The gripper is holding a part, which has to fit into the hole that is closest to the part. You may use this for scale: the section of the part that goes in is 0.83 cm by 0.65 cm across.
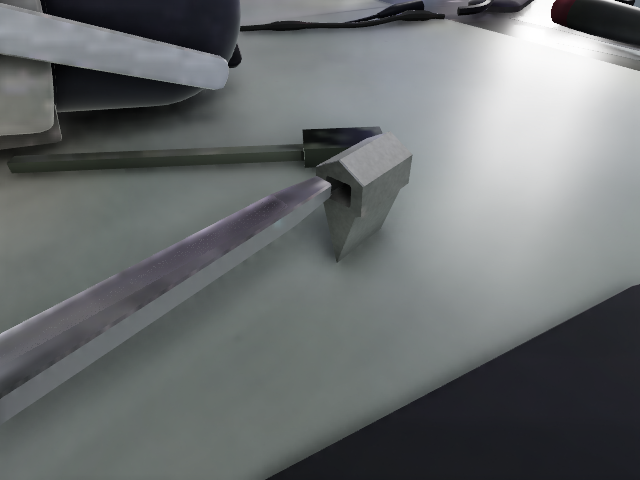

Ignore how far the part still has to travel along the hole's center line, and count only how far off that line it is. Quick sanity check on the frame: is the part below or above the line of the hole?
Above

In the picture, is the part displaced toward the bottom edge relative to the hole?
No

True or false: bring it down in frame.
True

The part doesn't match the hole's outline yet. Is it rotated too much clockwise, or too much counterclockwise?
It's rotated too much clockwise.

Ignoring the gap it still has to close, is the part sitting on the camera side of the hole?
Yes

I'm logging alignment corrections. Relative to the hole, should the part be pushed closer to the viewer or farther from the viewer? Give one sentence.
It should be pushed farther from the viewer.
